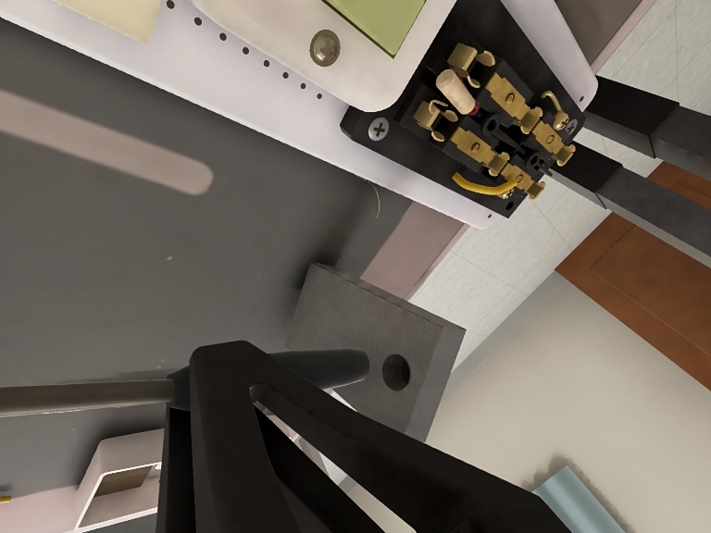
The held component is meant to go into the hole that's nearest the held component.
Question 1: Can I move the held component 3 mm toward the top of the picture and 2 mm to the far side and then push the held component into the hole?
Not yet. That move goes the wrong way. Swing the held component's back end 3° toward the top of the picture and 3° to the far side, pivoting on its leading end. Shift the held component 3 mm toward the bottom of the picture and 2 mm to the far side. Then push it straight in.
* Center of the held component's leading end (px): [361, 364]
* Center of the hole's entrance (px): [395, 372]
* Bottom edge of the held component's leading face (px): [362, 378]
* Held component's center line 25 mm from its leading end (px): [306, 370]
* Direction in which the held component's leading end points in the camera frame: [0.66, 0.12, 0.74]
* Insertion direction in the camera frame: [0.71, 0.16, 0.69]
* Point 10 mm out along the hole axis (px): [378, 373]
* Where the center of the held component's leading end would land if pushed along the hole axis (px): [398, 363]
